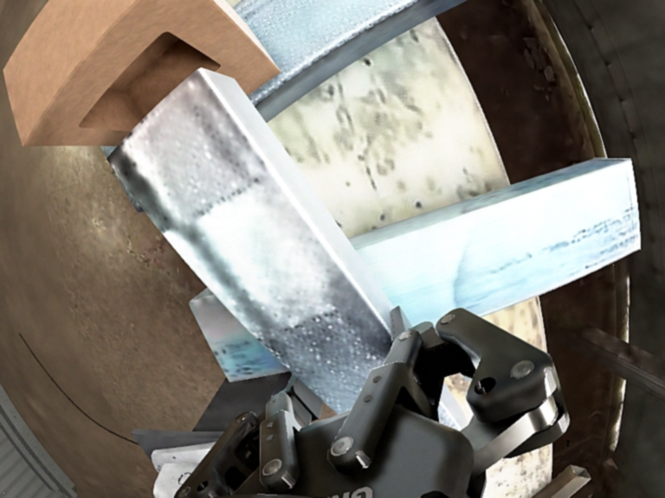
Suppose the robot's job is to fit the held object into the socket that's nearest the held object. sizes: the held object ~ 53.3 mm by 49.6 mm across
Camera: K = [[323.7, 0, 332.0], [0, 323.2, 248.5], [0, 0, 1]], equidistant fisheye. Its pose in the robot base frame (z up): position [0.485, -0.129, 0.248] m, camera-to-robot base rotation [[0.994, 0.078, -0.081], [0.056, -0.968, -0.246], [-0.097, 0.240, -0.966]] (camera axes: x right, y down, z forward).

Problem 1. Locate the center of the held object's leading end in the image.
(174, 113)
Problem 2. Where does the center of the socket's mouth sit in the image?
(152, 90)
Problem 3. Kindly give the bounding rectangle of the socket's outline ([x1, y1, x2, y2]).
[76, 29, 222, 133]
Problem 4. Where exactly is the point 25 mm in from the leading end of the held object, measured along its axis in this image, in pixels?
(205, 157)
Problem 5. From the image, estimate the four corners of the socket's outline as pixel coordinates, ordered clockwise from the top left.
(165, 29), (222, 65), (146, 133), (76, 127)
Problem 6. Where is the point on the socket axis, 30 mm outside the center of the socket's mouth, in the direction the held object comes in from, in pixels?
(181, 142)
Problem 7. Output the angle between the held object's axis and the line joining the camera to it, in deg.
75.2
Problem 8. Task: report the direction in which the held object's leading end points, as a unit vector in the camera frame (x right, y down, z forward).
[-0.55, -0.76, -0.36]
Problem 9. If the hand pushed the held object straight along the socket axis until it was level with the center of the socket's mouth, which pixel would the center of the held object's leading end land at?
(160, 89)
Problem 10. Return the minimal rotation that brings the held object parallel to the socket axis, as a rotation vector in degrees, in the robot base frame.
[-10, -8, 0]
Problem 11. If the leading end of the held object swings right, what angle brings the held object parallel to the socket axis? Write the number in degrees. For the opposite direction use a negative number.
5.1
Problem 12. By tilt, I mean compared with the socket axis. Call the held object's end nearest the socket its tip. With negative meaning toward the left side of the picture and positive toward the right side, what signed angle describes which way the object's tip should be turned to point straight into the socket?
+5.1°
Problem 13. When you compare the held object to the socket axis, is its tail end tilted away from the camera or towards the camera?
away
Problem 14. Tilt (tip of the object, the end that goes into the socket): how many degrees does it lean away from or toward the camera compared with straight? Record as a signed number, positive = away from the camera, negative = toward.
-11.7°
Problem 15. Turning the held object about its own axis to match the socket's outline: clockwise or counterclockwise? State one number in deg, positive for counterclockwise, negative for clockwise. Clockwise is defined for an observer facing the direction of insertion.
0.8
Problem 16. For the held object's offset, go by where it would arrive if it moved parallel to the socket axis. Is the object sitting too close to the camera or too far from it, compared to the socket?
Too far
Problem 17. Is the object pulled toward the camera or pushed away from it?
pushed
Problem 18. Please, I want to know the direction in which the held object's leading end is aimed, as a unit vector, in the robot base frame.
[-0.57, 0.79, 0.22]
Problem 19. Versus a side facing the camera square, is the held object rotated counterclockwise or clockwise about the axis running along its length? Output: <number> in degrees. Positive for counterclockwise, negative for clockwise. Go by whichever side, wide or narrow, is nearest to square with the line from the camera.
20.5
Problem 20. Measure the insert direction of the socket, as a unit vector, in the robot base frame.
[-0.59, 0.81, 0.00]
